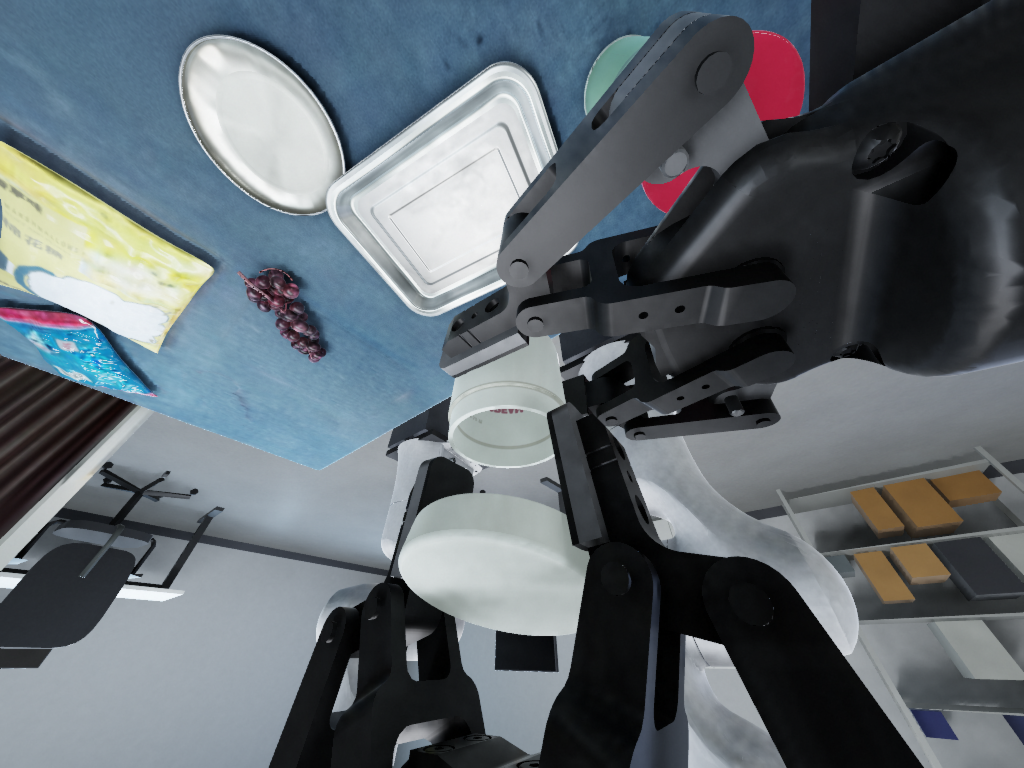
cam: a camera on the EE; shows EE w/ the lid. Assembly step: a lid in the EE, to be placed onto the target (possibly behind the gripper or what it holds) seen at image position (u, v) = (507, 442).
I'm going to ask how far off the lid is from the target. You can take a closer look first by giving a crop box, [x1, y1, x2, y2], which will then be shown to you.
[350, 250, 760, 660]
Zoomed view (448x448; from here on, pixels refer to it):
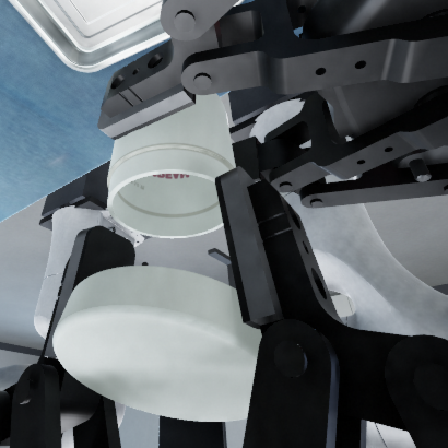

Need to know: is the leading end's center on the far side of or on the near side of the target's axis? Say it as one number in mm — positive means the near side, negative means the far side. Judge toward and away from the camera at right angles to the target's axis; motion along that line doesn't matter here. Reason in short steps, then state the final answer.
Leading end at (170, 330), target at (172, 209)
Gap along the axis ≈ 39.8 mm
Pushed straight on, it lands at (172, 197)
Its miss has a component of 12.7 px to the near side
Scale that way ≈ 1.58 px/mm
Offset = 12.7 / 1.58 = 8.0 mm
Final answer: 8.0

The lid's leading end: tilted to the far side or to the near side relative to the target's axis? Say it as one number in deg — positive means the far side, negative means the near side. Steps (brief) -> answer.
If it were straight, the lid would be seen about 77° from end-on
It's seen about 65° from end-on
Its back end leans 77 - 65 = 12° to the near side, so its leading end points to the far side
Final answer: 12

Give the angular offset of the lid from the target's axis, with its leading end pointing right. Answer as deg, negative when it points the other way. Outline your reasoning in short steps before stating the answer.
Leading end at (170, 330)
10 mm back along its center line: (163, 374)
If it were straight, that would be at (170, 378)
The difference has a component of 7.1 px left
At about 4.34 px/mm, that's 7.1 / 4.34 = 1.6 mm
Its back end leans asin(1.6 / 10) = 9° that way, so its leading end points right
Final answer: 9
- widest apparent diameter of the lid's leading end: 215 px
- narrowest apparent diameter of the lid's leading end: 106 px
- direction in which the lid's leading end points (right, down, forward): [0.16, -0.57, 0.80]
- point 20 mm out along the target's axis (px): (171, 266)
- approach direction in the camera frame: [0.00, -0.75, 0.66]
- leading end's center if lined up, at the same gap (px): (170, 338)
